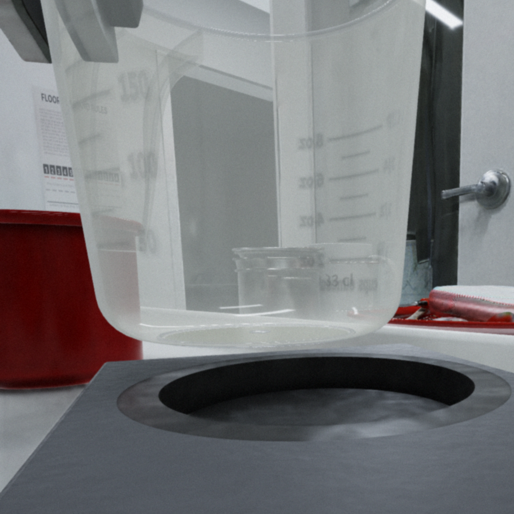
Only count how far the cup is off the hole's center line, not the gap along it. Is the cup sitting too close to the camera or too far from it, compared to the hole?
Too far
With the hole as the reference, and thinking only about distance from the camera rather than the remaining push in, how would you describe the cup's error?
Further from the camera than the target
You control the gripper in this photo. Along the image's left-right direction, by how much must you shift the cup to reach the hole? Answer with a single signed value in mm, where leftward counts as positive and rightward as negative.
-14.3 mm
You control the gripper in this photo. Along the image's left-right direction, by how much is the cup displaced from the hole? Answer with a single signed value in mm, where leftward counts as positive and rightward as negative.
+14.3 mm
